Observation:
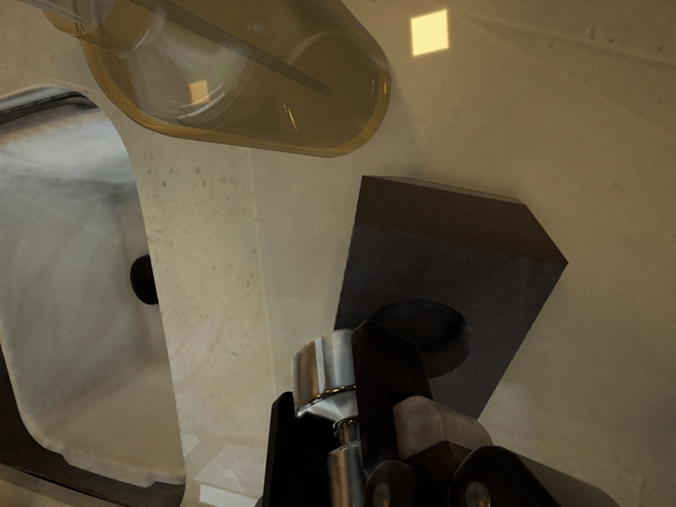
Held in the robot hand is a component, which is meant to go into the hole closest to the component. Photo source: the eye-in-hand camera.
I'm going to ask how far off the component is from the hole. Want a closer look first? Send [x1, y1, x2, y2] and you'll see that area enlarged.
[160, 107, 560, 507]
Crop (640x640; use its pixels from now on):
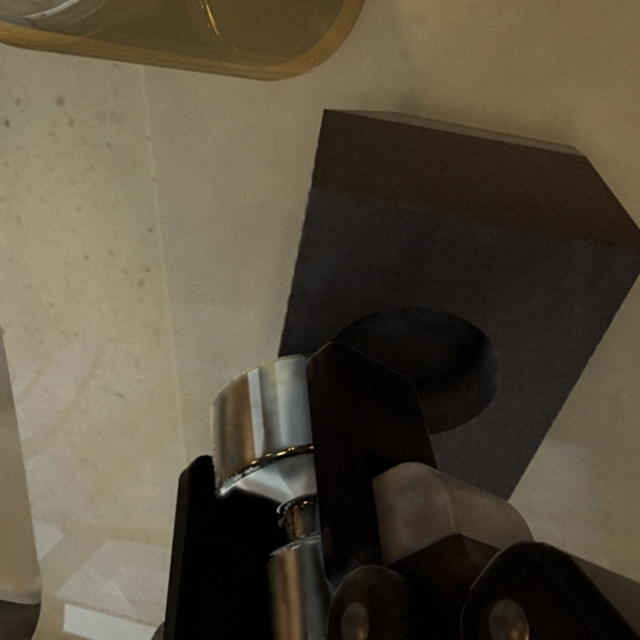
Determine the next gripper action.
Swing the component's back end 13 degrees to the left and 13 degrees nearer to the camera, pivoting on its leading end. Shift the component 22.3 mm to the right and 0.6 mm nearer to the camera. Then guide it straight in.
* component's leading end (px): x=299, y=401
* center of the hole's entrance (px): x=409, y=376
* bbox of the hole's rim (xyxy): [321, 306, 500, 436]
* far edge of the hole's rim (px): x=404, y=436
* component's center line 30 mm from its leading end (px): x=326, y=562
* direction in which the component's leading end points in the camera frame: [-0.13, -0.69, 0.71]
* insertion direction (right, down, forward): [0.11, -0.53, 0.84]
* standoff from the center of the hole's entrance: 8.0 mm
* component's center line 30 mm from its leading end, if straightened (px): x=282, y=544
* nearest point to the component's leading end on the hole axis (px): x=411, y=405
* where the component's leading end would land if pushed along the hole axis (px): x=302, y=373
